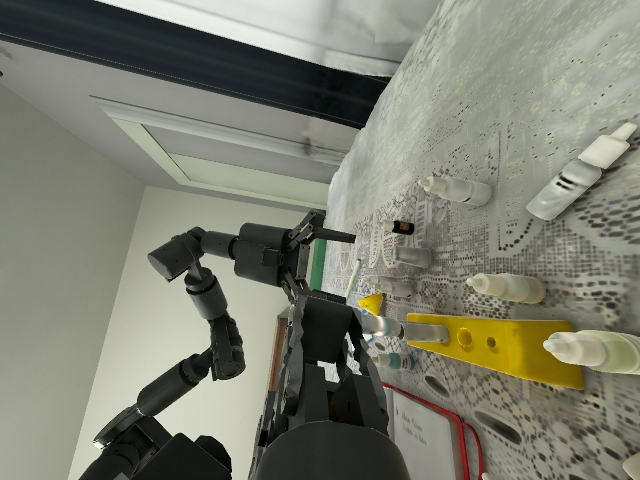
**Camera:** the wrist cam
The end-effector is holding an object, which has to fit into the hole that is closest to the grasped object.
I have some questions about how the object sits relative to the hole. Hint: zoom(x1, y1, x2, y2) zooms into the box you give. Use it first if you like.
zoom(320, 250, 480, 410)
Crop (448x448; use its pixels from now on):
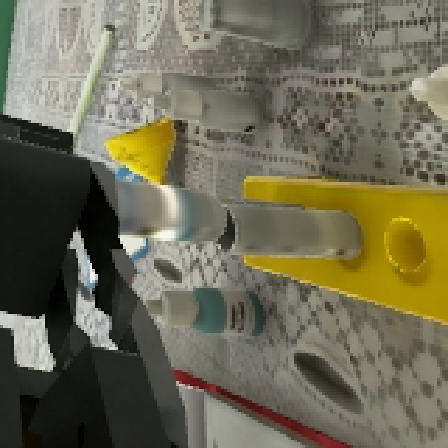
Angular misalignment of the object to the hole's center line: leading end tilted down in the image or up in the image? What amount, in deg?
down, 1 degree
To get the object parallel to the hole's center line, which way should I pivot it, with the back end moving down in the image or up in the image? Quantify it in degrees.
down, 1 degree
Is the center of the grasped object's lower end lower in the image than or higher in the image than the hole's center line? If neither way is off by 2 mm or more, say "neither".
higher
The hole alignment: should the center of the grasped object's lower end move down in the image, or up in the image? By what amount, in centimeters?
down, 0.28 cm
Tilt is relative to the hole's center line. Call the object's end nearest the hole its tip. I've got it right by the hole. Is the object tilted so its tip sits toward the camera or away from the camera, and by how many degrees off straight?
Tip away from the camera, 9°
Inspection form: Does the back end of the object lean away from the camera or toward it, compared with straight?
The back end leans 9° toward the camera.
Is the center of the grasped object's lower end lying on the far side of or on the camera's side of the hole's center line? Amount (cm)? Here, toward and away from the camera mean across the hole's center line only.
far side, 0.30 cm
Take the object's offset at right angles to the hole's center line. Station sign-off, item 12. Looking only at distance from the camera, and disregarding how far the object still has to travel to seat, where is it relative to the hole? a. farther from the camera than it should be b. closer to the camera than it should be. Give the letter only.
a
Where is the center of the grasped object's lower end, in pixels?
(215, 218)
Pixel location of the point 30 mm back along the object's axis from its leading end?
(134, 208)
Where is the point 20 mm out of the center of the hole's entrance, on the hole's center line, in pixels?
(350, 240)
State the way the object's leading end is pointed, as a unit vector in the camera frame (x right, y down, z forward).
[0.93, 0.21, 0.31]
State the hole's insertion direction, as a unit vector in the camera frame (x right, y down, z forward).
[0.97, 0.15, 0.17]
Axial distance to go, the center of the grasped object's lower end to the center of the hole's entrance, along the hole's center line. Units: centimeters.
6.62 cm
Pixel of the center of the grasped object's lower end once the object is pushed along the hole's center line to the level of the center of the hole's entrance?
(395, 235)
